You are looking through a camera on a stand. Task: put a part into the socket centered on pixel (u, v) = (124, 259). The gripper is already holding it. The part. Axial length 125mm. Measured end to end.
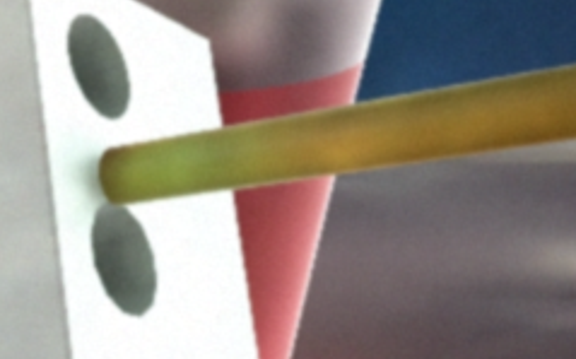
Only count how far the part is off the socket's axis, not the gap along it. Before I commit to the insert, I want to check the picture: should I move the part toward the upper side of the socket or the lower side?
Move it toward the lower side in the picture.
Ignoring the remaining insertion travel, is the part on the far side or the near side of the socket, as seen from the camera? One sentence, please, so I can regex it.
It is on the far side.
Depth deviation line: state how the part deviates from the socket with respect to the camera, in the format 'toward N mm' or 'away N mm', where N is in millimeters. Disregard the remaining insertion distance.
away 1.6 mm
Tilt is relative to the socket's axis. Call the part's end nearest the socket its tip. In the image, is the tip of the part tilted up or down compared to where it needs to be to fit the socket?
up
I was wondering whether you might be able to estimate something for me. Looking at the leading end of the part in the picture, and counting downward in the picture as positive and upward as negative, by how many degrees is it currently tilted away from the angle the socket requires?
-7°
